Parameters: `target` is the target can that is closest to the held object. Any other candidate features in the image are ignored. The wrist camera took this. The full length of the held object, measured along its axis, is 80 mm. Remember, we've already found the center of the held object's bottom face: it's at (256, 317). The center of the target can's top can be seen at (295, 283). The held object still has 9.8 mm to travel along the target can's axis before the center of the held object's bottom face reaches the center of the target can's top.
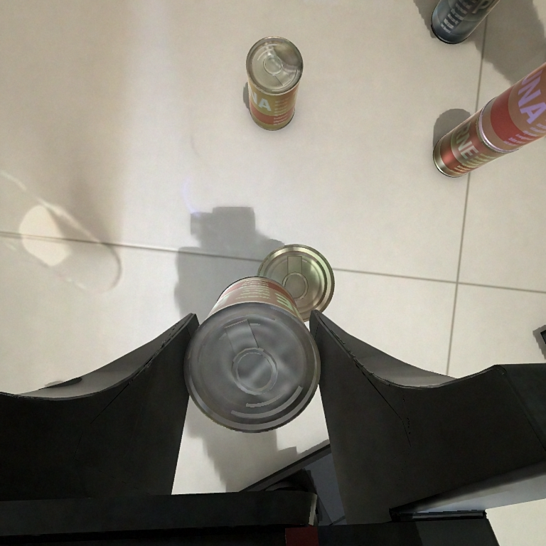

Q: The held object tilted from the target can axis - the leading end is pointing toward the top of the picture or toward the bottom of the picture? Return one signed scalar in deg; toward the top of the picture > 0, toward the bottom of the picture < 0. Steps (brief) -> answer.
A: Leading end at (256, 317)
50 mm back along its center line: (253, 343)
If it were straight, that would be at (254, 332)
The difference has a component of 11.3 px toward the bottom of the picture
At about 2.07 px/mm, that's 11.3 / 2.07 = 5.5 mm
Its rear end leans asin(5.5 / 50) = 6° that way, so its leading end points toward the top of the picture
So: 6
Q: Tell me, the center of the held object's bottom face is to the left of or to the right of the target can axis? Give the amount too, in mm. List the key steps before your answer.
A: Leading end at (256, 317), target can at (295, 283)
Gap along the axis ≈ 9.8 mm
Pushed straight on, it lands at (256, 315)
Its miss has a component of 39.2 px left
Scale that way ≈ 1.49 px/mm
Offset = 39.2 / 1.49 = 26.3 mm
So: 26.3 mm left
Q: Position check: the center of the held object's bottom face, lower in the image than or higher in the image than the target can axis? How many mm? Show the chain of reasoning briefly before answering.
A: Leading end at (256, 317), target can at (295, 283)
Gap along the axis ≈ 9.8 mm
Pushed straight on, it lands at (256, 315)
Its miss has a component of 31.1 px toward the bottom of the picture
Scale that way ≈ 1.49 px/mm
Offset = 31.1 / 1.49 = 20.9 mm
So: 20.9 mm lower
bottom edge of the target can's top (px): (295, 323)
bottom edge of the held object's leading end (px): (256, 357)
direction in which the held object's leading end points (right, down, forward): [-0.03, -0.12, 0.99]
